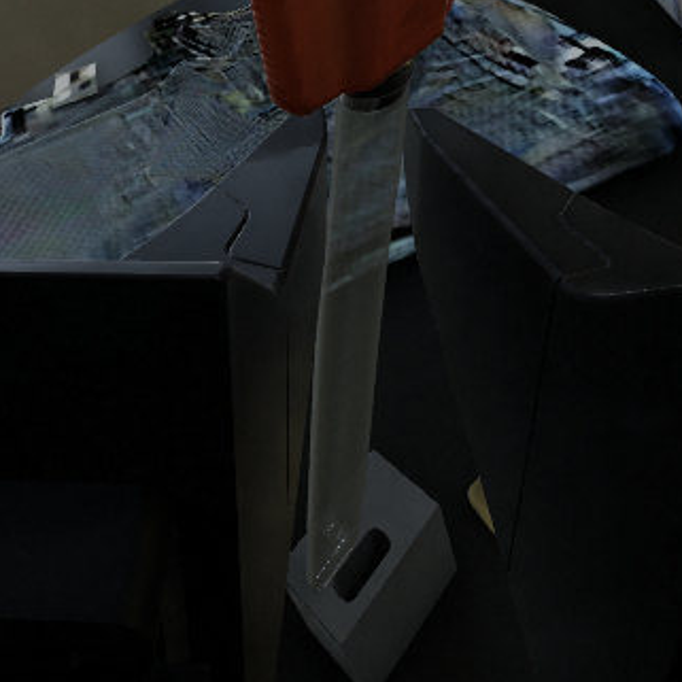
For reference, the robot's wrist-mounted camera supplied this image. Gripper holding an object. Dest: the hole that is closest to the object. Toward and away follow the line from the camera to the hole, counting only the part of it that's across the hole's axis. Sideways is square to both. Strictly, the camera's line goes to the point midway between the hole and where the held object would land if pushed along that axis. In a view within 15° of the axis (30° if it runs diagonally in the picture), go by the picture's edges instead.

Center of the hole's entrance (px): [361, 563]
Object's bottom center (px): [332, 562]
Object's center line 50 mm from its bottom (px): [339, 476]
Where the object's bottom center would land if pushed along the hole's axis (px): [334, 567]

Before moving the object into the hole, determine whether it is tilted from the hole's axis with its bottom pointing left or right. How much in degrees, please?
Left, 12 deg

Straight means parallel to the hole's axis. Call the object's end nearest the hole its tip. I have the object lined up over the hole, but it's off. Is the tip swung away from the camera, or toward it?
Away from the camera.

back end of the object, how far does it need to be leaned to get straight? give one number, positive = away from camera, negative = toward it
+8°

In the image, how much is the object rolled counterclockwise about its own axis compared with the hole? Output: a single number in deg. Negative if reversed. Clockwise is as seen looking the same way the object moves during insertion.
4

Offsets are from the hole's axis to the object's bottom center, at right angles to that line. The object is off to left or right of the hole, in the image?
Left

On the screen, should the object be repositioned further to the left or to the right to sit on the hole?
It should be repositioned further to the right.
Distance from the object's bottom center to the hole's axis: 7.8 mm
